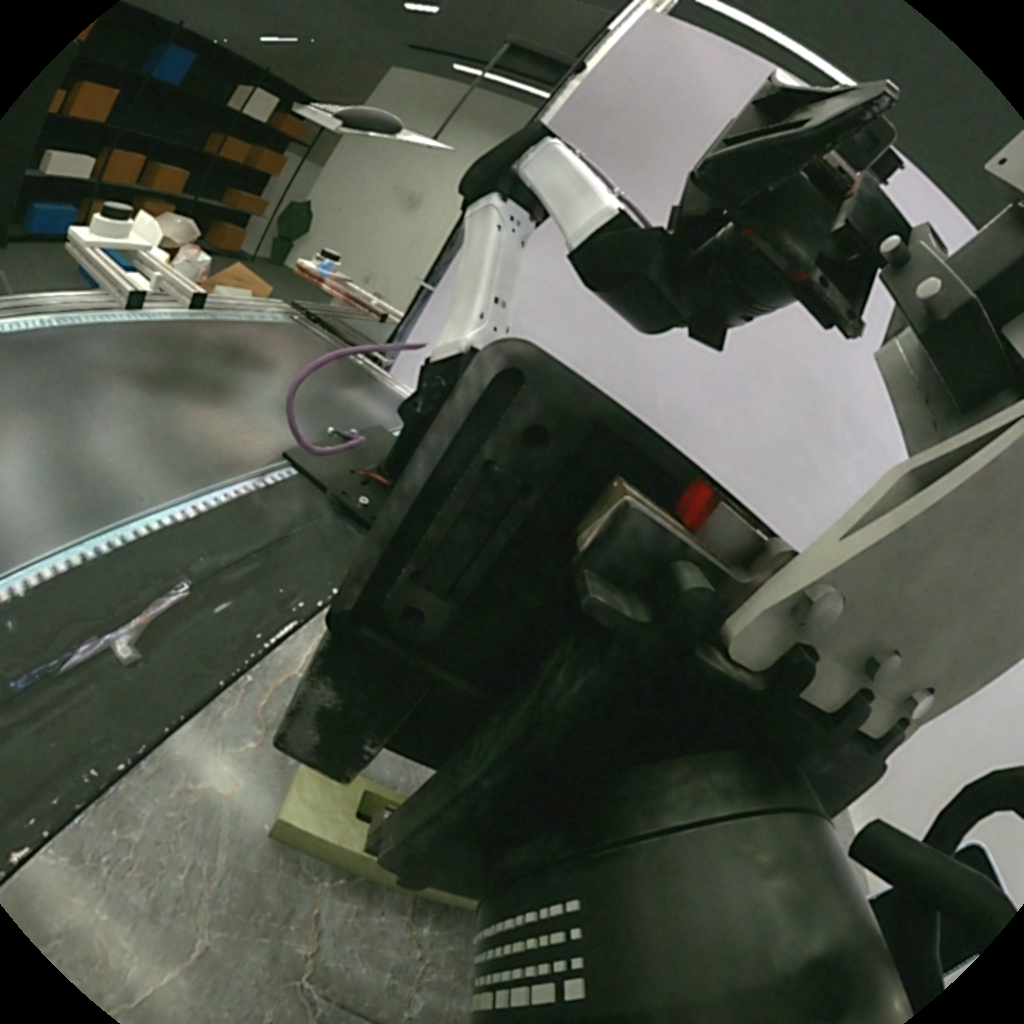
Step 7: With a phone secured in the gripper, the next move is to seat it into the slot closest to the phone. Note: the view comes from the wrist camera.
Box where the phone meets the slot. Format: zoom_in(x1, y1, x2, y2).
zoom_in(250, 690, 540, 980)
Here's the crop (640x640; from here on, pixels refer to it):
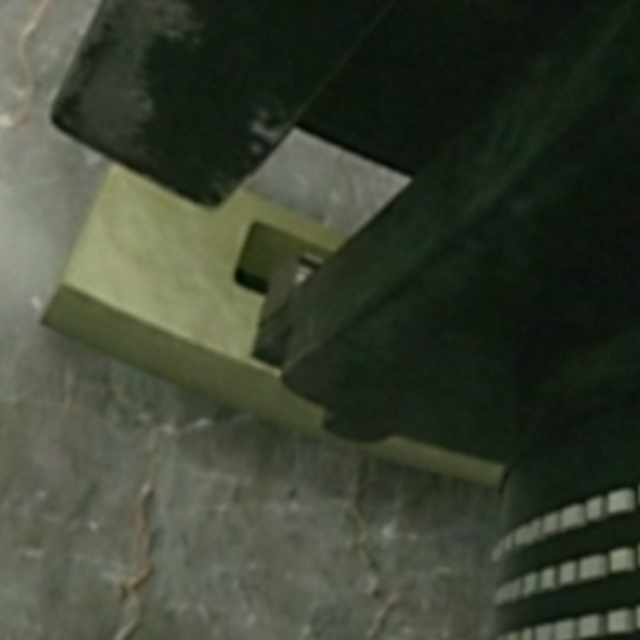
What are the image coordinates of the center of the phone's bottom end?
[412, 160]
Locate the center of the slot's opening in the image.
[422, 318]
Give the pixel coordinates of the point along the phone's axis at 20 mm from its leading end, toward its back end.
[459, 106]
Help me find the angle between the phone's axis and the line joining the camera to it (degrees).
44
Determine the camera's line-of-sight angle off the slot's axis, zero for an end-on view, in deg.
30
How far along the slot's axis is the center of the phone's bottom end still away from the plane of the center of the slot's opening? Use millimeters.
21 mm
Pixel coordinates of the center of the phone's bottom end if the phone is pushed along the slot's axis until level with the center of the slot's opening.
[371, 196]
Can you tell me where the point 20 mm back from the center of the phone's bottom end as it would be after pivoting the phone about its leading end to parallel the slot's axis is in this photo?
[457, 119]
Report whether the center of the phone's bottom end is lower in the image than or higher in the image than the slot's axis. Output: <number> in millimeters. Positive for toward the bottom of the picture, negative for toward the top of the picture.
-28
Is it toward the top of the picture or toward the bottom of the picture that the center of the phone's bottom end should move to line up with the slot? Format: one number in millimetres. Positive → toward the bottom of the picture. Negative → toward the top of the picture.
+28
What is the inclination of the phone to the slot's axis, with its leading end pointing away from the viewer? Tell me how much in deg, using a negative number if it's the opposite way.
-8
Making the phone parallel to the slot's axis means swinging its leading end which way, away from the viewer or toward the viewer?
Away
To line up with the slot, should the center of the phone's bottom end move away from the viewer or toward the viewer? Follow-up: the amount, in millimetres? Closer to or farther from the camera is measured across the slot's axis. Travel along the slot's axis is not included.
10 mm toward
